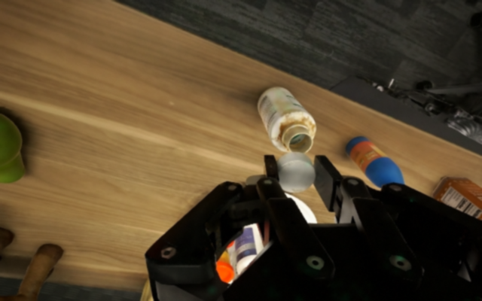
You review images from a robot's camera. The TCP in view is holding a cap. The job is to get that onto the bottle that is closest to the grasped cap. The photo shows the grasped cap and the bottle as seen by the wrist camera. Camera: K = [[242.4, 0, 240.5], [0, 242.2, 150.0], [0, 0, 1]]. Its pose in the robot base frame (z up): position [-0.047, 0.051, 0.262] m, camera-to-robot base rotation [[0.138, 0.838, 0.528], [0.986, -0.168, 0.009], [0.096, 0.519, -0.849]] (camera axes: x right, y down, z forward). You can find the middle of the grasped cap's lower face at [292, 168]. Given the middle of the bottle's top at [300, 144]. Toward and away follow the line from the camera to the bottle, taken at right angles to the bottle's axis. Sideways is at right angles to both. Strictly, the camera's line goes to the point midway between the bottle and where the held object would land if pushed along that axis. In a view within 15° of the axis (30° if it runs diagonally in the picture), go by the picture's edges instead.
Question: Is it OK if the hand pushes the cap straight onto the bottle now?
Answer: Not yet. Tilt the cap's rear end 4 degrees right and 5 degrees away from the camera, pivoting on its leading end. Shift the cap 13.5 mm right and 8.3 mm away from the camera. Then guide it straight on.
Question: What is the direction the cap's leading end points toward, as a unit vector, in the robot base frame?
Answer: [0.05, 0.10, -0.99]
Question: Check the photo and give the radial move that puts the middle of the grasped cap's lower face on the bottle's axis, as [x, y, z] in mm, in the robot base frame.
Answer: [2.6, 15.6, 0.0]
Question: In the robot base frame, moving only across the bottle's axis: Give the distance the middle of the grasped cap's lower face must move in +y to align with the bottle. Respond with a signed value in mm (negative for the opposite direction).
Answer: 15.6
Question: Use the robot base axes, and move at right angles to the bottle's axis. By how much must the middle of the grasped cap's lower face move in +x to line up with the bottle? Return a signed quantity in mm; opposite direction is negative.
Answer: 2.6
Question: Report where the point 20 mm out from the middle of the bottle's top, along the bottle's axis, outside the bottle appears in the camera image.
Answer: [308, 157]
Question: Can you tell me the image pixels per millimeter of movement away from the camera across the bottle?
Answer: 1.0
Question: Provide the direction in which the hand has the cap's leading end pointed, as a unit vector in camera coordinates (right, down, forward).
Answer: [0.01, -0.49, 0.87]
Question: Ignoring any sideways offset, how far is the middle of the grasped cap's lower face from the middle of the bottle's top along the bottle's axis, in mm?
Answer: 33.2 mm
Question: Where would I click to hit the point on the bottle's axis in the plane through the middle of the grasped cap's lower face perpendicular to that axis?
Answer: [314, 167]
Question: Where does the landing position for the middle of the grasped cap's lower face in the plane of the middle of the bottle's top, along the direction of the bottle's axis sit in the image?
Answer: [281, 144]
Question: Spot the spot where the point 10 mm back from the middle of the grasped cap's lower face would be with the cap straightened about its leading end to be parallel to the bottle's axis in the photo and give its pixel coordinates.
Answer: [297, 176]
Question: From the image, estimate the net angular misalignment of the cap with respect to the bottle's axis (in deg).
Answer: 6 degrees
